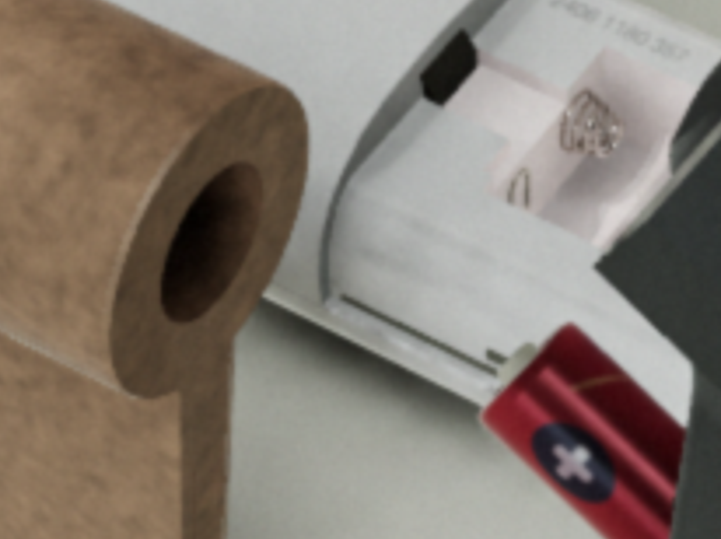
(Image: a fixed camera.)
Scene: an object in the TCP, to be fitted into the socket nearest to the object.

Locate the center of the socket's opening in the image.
x=212, y=243

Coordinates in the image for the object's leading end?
x=510, y=356

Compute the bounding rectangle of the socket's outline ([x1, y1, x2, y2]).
[160, 161, 263, 323]

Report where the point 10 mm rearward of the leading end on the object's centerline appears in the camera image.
x=609, y=450

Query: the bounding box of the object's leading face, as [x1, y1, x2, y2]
[464, 308, 557, 405]

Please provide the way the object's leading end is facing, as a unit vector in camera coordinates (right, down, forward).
[-0.72, -0.69, -0.04]

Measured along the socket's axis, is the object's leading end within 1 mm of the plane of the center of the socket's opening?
No

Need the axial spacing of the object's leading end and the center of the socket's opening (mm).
29

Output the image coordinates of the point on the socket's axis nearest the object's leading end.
x=531, y=399

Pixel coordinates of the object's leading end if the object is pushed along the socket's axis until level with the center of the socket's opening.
x=184, y=197

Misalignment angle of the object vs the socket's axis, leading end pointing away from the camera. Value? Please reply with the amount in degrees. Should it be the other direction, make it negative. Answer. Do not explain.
-22.5

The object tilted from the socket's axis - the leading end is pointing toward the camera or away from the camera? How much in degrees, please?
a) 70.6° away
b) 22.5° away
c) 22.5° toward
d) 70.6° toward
c

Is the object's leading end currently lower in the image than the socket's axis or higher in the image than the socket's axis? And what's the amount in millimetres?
2 mm higher

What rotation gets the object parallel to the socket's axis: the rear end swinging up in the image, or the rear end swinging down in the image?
Up

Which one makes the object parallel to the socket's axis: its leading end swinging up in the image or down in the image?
Down

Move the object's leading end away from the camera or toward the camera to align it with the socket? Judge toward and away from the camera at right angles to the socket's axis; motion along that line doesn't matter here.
Away

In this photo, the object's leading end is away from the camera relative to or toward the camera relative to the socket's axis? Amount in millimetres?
8 mm toward

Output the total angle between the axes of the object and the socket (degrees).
28.2
